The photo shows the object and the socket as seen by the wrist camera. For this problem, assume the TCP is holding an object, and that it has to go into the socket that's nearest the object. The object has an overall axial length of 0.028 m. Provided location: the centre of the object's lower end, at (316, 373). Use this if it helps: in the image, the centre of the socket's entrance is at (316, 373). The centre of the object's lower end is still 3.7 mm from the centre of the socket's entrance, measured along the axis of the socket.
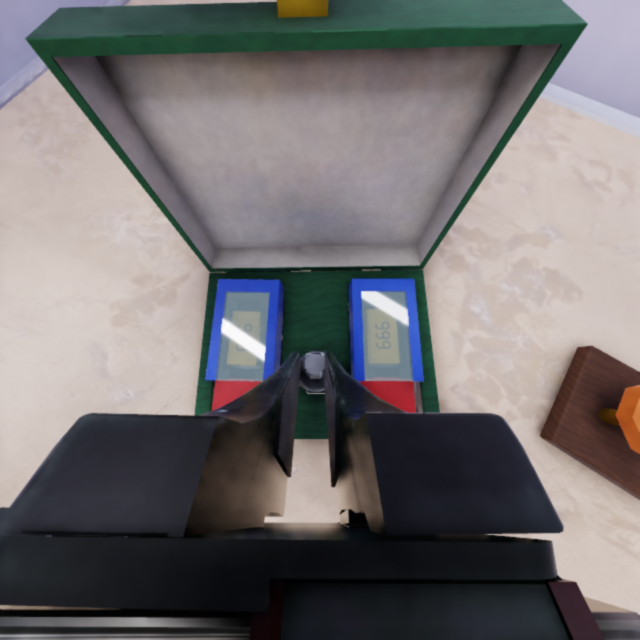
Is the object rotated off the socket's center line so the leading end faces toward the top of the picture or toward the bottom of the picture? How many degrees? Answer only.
11.6° down

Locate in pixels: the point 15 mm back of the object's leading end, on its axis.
(315, 368)

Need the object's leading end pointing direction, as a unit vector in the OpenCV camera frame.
[0.01, 0.41, 0.91]

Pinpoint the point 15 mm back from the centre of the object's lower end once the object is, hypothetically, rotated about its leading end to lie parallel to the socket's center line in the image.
(315, 373)

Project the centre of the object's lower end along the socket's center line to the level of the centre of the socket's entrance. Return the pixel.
(316, 373)
